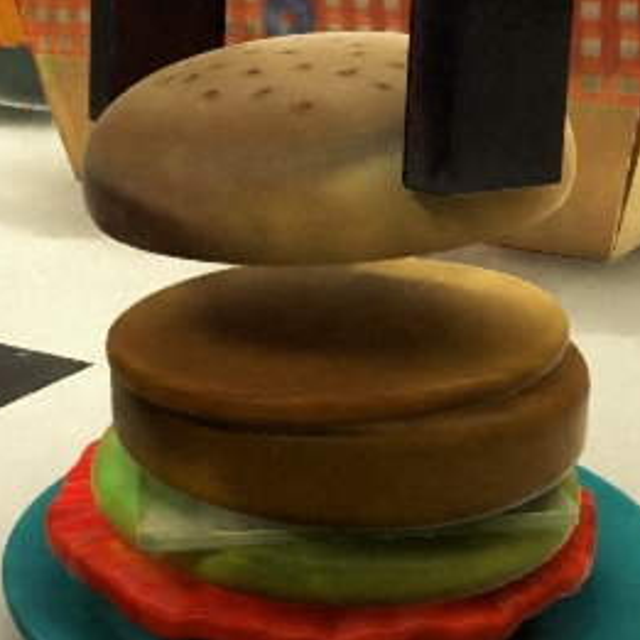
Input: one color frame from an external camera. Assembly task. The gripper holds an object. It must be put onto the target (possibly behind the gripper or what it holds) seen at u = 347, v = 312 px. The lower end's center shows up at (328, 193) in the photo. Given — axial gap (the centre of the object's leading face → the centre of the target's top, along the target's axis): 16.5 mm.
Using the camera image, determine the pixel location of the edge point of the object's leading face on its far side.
(330, 138)

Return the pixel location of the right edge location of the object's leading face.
(569, 181)

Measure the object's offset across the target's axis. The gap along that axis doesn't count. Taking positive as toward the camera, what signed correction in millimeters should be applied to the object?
+4 mm

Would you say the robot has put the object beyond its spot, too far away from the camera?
Yes

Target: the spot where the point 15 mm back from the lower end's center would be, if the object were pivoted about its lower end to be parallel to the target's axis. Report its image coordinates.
(330, 88)

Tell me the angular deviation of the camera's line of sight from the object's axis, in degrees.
74°

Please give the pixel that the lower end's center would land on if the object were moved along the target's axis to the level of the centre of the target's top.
(327, 304)

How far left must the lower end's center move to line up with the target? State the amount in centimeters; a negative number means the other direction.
-0.3

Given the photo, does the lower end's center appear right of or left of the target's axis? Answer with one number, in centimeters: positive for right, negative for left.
-0.3

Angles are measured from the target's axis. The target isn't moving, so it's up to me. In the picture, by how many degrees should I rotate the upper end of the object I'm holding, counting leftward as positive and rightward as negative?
-4°

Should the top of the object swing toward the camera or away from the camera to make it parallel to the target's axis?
Away

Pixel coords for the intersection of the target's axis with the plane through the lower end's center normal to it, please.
(349, 199)
